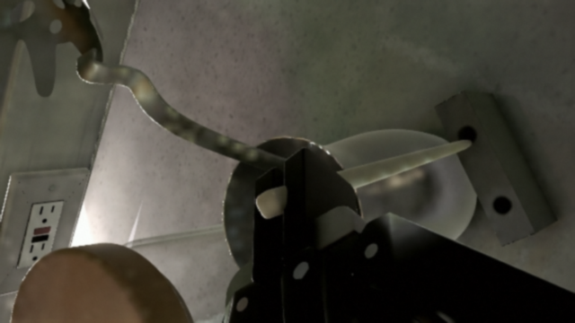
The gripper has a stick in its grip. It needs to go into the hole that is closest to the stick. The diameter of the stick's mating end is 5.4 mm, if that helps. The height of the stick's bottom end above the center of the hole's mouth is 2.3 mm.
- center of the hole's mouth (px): (467, 135)
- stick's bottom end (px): (469, 142)
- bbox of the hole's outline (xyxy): [458, 126, 475, 143]
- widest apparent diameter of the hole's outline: 17 px
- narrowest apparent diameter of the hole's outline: 17 px
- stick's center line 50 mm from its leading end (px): (448, 149)
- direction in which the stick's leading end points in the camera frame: [0.47, -0.09, 0.88]
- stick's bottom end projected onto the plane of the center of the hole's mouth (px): (471, 142)
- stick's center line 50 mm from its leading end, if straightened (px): (436, 145)
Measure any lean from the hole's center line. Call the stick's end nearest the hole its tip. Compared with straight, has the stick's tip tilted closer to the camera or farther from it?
Farther from the camera.
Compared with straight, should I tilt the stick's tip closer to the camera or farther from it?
Closer to the camera.
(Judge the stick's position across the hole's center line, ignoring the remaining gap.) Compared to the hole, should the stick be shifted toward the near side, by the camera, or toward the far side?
Toward the far side, 1.9 mm.
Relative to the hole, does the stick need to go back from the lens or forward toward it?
Back from the lens, 1.9 mm.
